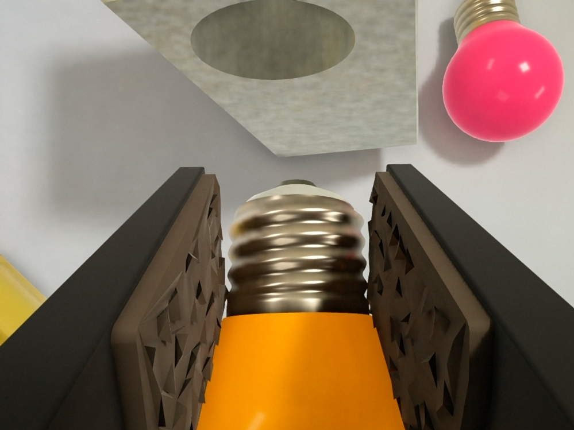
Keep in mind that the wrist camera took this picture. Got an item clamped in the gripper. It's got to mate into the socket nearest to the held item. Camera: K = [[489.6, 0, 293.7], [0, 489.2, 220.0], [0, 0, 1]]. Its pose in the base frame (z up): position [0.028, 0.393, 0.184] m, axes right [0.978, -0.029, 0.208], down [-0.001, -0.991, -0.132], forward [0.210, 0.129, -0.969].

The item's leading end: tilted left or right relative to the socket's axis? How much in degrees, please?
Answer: right, 1°
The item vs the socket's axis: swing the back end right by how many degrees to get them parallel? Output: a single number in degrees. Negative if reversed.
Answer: 1
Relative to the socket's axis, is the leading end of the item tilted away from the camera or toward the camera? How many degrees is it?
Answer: away, 8°
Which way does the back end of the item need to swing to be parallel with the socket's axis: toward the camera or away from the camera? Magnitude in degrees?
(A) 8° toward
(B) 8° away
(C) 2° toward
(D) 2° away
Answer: B
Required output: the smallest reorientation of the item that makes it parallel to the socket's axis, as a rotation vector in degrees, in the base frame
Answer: [7, 0, 2]
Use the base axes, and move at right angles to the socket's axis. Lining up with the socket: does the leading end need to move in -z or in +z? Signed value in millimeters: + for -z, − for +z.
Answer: 6.7
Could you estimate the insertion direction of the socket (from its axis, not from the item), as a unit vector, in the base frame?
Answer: [0.00, 1.00, 0.00]
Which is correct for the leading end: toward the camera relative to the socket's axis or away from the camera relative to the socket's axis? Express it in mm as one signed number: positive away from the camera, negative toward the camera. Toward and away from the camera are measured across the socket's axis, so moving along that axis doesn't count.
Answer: -6.1
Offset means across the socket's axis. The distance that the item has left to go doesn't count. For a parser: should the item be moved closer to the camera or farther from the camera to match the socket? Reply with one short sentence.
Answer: It should be moved farther from the camera.
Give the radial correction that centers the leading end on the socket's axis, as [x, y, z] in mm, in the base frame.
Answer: [-2.4, 0.0, -6.7]
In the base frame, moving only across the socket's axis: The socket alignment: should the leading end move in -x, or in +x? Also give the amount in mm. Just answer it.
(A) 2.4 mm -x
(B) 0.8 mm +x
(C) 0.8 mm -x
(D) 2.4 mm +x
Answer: A
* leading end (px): [295, 182]
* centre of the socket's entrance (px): [273, 46]
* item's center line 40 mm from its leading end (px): [299, 409]
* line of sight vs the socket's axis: 63°
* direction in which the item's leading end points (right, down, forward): [-0.01, -0.97, 0.26]
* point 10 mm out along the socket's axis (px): [274, 92]
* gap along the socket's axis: 30.3 mm
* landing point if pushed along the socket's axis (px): [291, 30]
